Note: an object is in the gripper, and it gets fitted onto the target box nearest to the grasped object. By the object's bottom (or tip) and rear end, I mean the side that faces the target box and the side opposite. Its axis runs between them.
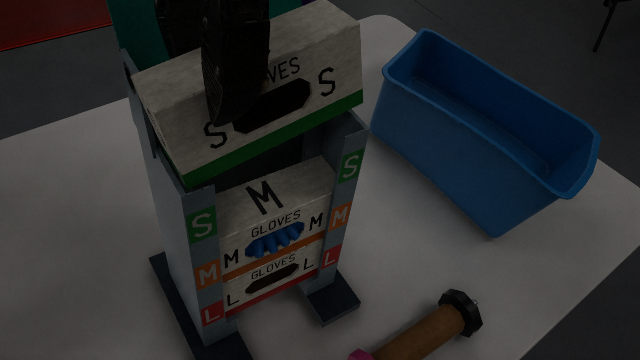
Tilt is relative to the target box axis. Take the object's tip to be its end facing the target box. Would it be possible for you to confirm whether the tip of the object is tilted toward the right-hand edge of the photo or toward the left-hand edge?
It is tilted toward the right-hand edge.
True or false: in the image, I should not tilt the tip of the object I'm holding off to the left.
False
